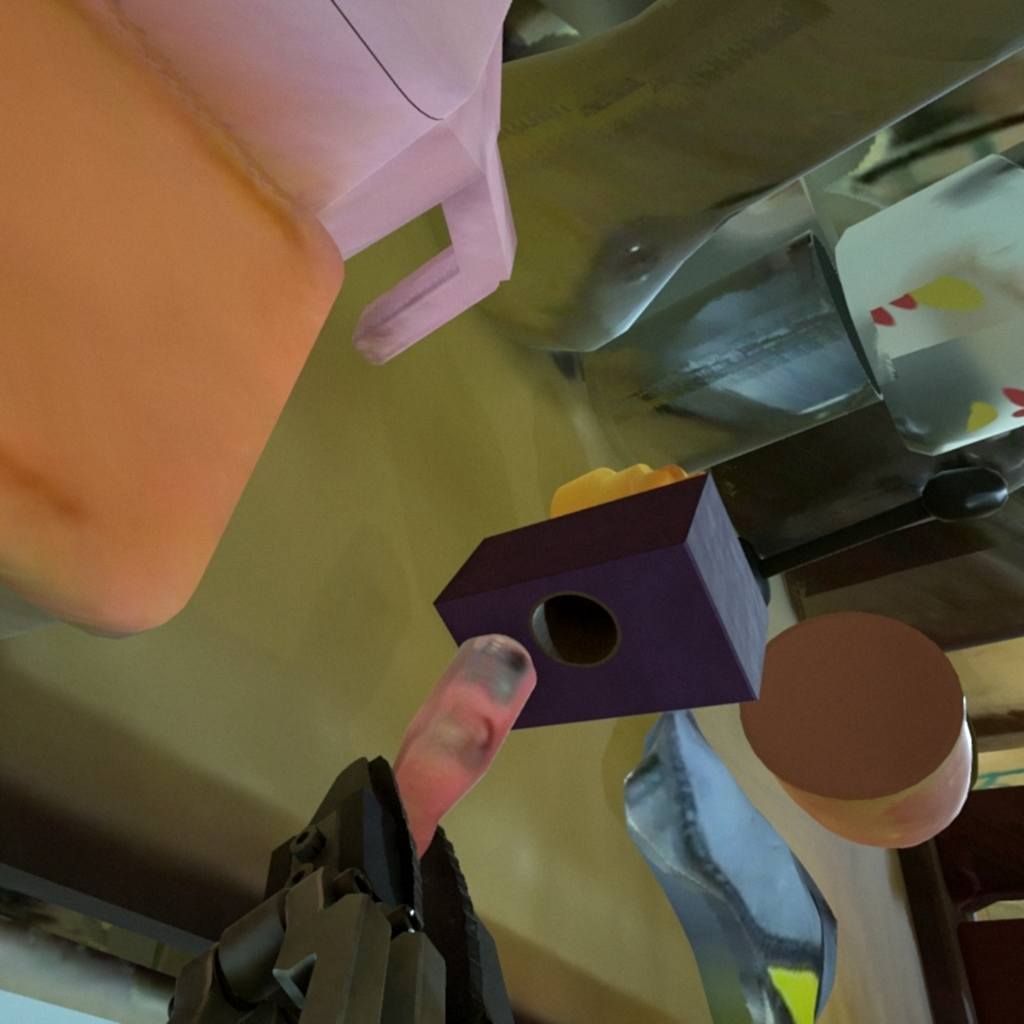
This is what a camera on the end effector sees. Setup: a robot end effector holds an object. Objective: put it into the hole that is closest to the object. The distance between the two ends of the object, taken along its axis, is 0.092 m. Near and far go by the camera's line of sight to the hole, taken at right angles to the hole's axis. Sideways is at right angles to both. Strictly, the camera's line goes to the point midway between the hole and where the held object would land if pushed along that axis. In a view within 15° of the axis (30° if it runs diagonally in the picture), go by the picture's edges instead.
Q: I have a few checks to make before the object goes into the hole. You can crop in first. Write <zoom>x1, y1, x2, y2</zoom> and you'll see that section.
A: <zoom>320, 500, 710, 890</zoom>
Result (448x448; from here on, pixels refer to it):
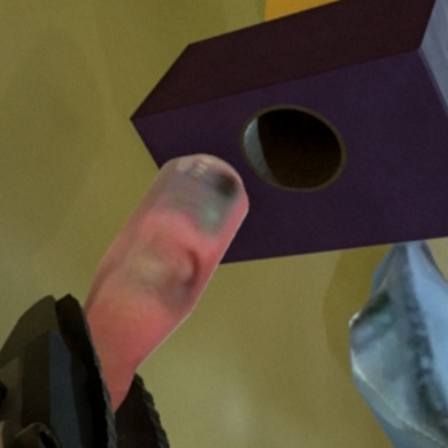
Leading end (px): (212, 176)
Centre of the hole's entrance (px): (292, 150)
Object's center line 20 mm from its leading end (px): (172, 241)
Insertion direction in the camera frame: [0.36, -0.47, 0.81]
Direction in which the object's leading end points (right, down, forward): [0.43, -0.57, 0.70]
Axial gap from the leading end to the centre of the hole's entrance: 17.1 mm
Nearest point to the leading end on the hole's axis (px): (270, 194)
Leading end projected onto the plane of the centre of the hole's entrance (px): (237, 134)

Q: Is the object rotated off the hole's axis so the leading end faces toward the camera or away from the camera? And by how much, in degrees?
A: 9.0° toward

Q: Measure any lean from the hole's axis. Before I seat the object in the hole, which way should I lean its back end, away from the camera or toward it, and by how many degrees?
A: Toward the camera, by 9.0 degrees.

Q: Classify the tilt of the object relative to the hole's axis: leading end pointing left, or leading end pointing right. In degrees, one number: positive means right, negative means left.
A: 1.3
